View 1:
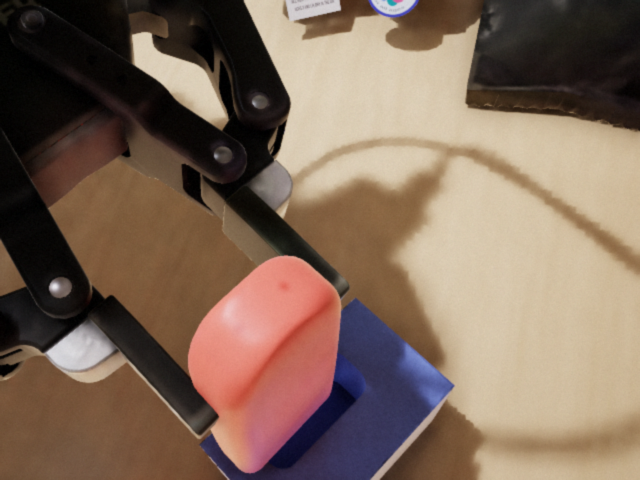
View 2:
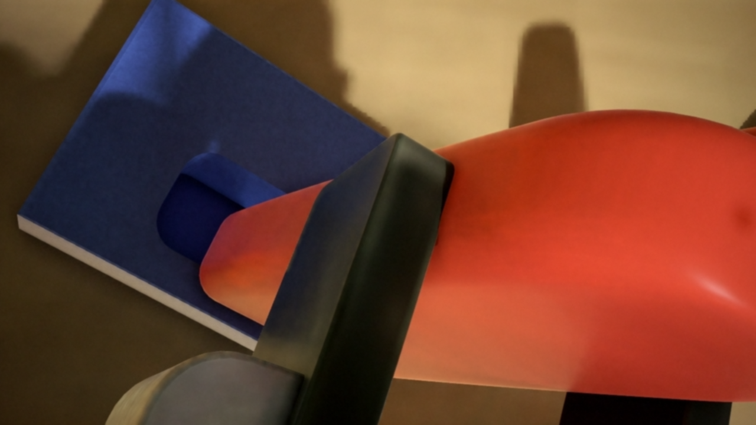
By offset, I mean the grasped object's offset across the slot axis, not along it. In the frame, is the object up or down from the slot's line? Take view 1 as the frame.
It's down from the line in the frame.
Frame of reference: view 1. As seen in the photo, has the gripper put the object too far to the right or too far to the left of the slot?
It has put it too far to the left.
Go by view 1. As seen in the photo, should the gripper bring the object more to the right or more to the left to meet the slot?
It should bring it more to the right.
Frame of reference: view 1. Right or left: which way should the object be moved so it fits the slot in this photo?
right
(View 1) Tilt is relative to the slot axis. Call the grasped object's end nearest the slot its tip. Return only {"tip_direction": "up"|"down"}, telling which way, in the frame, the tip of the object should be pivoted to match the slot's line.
{"tip_direction": "down"}
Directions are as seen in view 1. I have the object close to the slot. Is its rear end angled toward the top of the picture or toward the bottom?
Bottom
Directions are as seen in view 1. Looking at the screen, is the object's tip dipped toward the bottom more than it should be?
No
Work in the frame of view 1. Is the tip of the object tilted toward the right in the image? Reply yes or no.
no
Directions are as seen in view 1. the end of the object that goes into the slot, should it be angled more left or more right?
right
